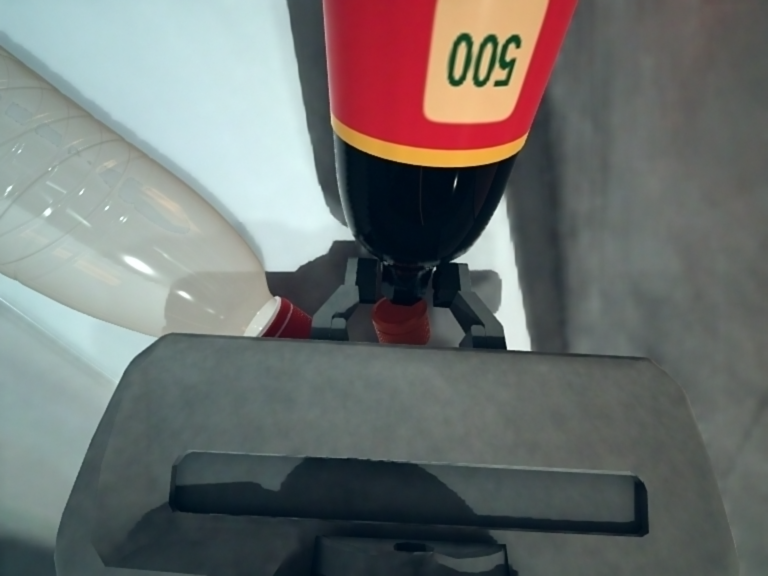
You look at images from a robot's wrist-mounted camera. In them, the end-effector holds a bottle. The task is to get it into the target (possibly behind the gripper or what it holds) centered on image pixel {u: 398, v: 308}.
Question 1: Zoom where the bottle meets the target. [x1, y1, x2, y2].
[300, 120, 550, 370]
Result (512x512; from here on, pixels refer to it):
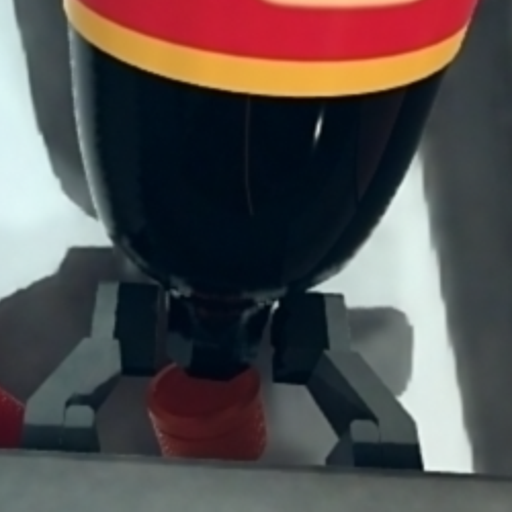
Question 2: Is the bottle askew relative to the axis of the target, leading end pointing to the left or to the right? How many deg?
13° left
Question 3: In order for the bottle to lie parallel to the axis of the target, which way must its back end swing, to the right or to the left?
Left
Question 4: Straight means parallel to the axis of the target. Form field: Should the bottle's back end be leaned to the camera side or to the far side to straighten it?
The back end should be leaned 16° to the far side.
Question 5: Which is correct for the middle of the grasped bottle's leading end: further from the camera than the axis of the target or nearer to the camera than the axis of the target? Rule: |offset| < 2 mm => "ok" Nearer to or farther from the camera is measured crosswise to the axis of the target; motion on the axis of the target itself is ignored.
Further
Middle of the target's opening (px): (202, 385)
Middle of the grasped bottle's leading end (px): (211, 345)
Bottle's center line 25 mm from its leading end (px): (222, 274)
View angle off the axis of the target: 54°
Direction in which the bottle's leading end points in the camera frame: [-0.05, 0.67, 0.74]
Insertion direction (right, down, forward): [0.20, 0.82, 0.53]
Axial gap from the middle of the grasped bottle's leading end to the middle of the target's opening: 6.2 mm
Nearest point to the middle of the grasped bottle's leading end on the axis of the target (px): (197, 366)
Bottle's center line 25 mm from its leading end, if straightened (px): (194, 261)
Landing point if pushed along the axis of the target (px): (215, 364)
